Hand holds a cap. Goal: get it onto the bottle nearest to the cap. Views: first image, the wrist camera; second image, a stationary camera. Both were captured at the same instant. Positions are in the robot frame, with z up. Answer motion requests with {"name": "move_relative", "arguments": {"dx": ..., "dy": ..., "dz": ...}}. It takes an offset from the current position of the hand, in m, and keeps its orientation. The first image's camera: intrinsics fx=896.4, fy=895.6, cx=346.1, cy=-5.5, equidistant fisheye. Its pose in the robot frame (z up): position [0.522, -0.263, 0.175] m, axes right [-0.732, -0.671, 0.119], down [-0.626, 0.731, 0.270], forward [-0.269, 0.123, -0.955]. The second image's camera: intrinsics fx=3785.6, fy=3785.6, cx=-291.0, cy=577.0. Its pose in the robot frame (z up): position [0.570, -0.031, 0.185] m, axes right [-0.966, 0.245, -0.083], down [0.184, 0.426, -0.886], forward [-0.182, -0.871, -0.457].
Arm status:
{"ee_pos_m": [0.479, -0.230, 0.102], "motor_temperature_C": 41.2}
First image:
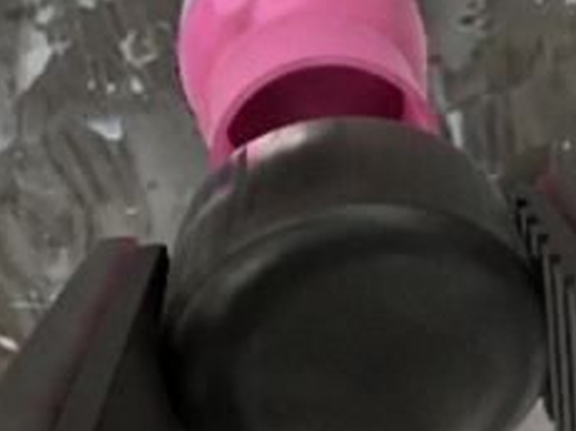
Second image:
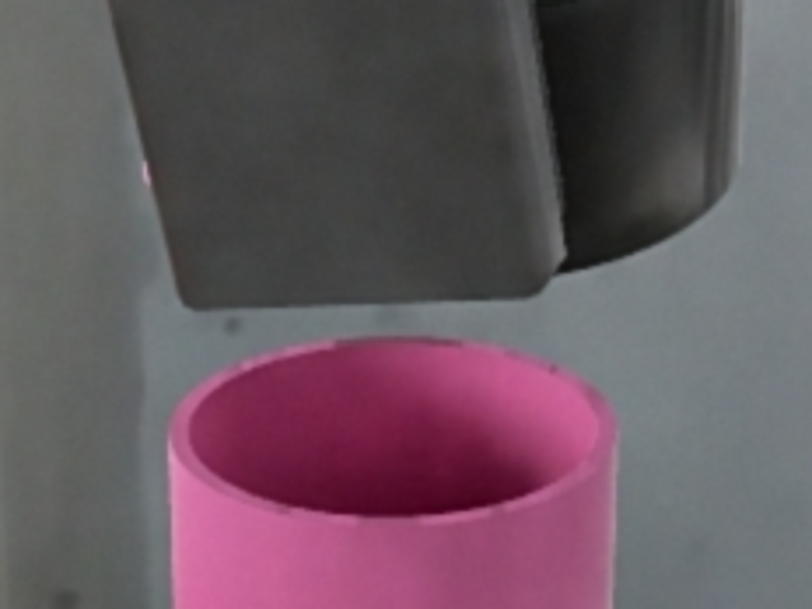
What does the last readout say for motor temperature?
41.2 C
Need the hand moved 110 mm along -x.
{"name": "move_relative", "arguments": {"dx": -0.110, "dy": 0.000, "dz": 0.000}}
